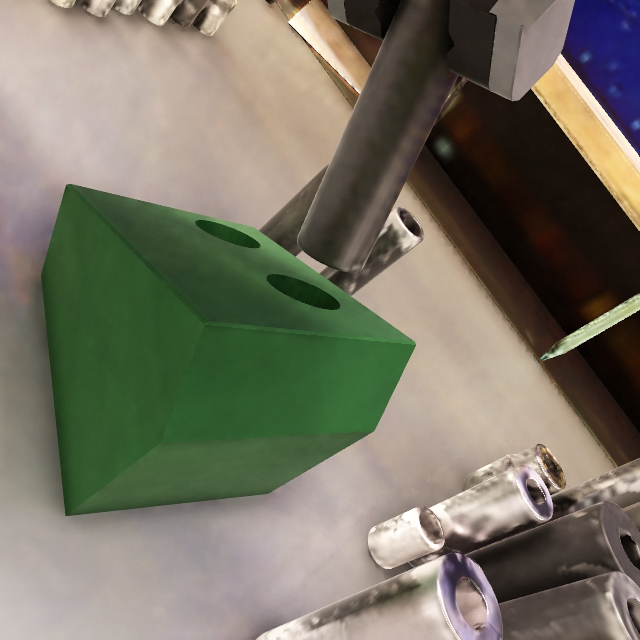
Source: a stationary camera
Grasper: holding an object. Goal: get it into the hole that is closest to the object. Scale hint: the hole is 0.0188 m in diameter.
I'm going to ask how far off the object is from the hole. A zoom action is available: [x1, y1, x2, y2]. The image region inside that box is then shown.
[190, 0, 580, 390]
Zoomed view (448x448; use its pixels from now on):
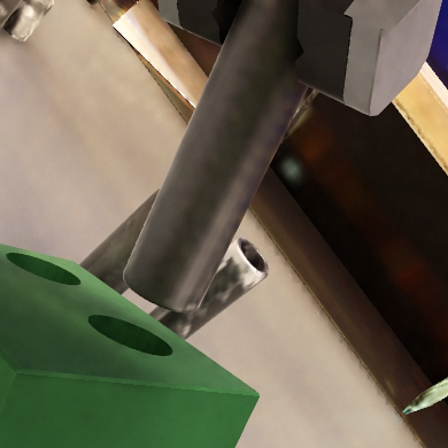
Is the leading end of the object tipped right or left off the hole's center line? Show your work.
Leading end at (159, 293)
50 mm back along its center line: (275, 45)
If it were straight, that would be at (263, 43)
The difference has a component of 10.6 px right
At about 5.61 px/mm, that's 10.6 / 5.61 = 1.9 mm
Its back end leans asin(1.9 / 50) = 2° that way, so its leading end points left
Answer: left
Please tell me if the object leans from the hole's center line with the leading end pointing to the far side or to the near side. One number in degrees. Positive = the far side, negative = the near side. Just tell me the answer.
8
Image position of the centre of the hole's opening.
(130, 334)
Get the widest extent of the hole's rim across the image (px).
92 px
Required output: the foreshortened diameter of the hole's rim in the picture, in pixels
23 px
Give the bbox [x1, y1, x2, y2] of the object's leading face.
[121, 272, 197, 315]
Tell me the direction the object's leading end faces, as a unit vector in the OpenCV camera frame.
[-0.40, 0.82, 0.41]
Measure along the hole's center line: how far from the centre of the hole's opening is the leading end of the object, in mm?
10.2 mm
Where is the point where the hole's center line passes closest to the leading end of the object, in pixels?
(149, 289)
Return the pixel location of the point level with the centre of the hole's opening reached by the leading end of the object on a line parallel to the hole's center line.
(140, 338)
